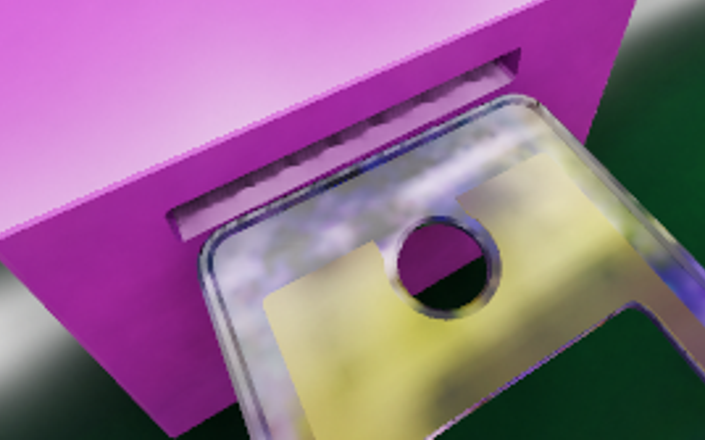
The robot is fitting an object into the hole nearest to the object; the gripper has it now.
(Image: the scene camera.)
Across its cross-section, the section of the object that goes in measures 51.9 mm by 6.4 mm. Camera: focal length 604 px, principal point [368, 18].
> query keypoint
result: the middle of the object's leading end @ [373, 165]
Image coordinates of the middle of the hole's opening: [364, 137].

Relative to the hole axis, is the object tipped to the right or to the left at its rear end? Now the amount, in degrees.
left, 1°

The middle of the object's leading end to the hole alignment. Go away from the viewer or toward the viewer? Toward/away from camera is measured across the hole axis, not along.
toward

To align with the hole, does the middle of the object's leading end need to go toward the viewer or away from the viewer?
toward

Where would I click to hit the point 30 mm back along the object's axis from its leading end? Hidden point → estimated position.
[509, 376]

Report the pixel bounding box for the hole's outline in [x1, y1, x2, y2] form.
[162, 45, 522, 243]

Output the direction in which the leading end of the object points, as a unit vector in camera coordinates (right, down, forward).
[-0.48, -0.58, 0.66]

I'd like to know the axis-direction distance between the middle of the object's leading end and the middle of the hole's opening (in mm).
1.8 mm

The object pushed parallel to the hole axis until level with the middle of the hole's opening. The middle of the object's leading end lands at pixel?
[367, 155]
